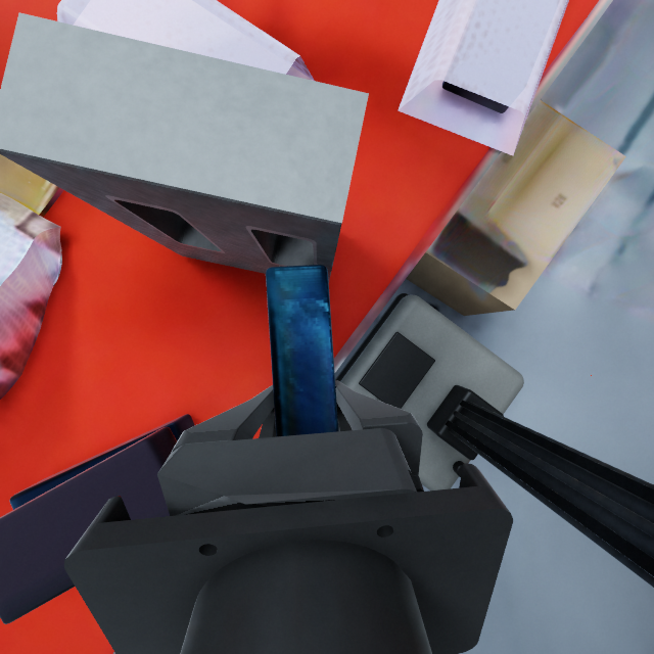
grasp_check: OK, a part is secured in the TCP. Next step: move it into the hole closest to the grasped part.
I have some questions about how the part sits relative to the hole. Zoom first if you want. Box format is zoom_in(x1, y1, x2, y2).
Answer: zoom_in(190, 190, 490, 490)
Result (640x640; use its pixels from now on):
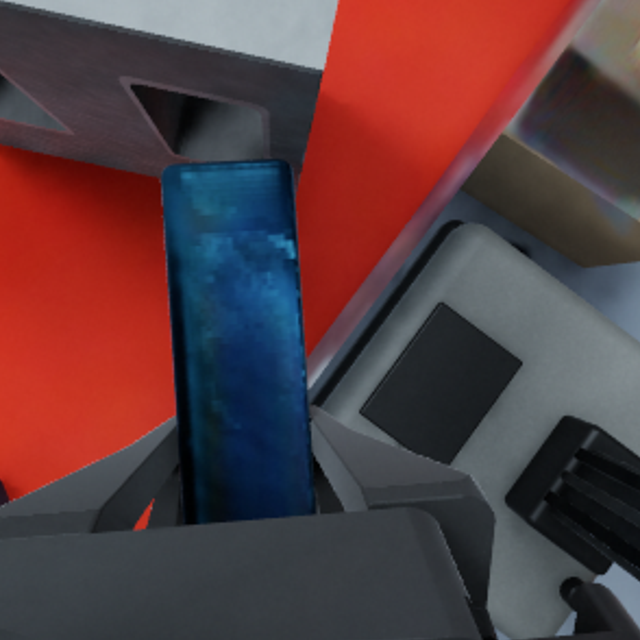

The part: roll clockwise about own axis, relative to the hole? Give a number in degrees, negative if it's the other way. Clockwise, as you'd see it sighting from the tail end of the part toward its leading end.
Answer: +1

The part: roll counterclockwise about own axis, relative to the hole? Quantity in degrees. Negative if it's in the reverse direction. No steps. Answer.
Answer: -1

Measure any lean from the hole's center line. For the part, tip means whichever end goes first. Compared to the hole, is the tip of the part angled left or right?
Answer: Left.

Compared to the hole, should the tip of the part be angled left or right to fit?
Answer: Right.

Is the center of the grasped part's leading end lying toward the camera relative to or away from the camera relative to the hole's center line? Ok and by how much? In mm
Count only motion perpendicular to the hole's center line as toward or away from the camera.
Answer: Hard to tell from this view: probably between 8 mm toward and 4 mm away. I'd look again from closer, or from another side.

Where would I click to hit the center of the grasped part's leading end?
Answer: (232, 184)

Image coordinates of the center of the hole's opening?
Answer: (209, 136)

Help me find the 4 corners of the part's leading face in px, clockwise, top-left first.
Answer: (161, 161), (289, 154), (280, 200), (193, 205)

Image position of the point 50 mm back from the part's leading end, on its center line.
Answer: (243, 345)

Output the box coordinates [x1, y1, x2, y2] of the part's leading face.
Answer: [161, 154, 289, 205]

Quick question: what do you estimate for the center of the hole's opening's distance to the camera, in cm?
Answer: 19.4 cm

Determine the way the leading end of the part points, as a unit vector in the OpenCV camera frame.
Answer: [-0.07, -1.00, 0.00]

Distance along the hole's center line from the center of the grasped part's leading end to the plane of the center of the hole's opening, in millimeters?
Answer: 14 mm

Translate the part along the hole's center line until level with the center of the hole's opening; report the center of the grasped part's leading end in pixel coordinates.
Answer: (241, 140)

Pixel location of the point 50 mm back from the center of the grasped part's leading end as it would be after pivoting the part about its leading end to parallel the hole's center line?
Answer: (199, 342)
